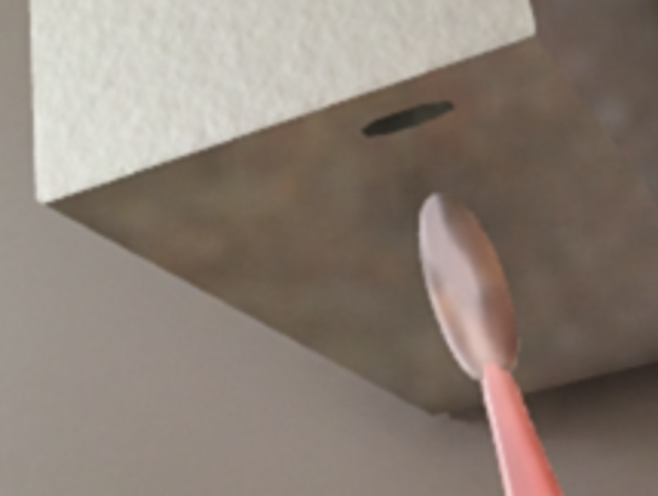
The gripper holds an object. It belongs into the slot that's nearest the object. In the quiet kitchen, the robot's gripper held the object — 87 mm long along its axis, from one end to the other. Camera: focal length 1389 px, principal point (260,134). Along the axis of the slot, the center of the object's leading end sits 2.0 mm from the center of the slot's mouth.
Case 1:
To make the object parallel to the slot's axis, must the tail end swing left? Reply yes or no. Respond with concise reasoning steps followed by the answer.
Leading end at (437,197)
20 mm back along its center line: (509,418)
If it were straight, that would be at (478,426)
The difference has a component of 31.8 px right
At about 12.81 px/mm, that's 31.8 / 12.81 = 2.5 mm
Its tail end leans asin(2.5 / 20) = 7° that way, so its leading end points left
So: Yes
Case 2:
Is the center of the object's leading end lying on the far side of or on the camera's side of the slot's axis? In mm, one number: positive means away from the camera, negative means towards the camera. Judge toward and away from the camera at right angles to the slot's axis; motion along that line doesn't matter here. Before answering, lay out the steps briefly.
Leading end at (437,197), slot at (407,118)
Gap along the axis ≈ 2.0 mm
Pushed straight in, it lands at (433,177)
Its miss has a component of 61.6 px away from the camera
Scale that way ≈ 5.3 px/mm
Offset = 61.6 / 5.3 = 11.6 mm
So: 11.6
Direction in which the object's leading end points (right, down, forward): [-0.22, -0.85, 0.49]
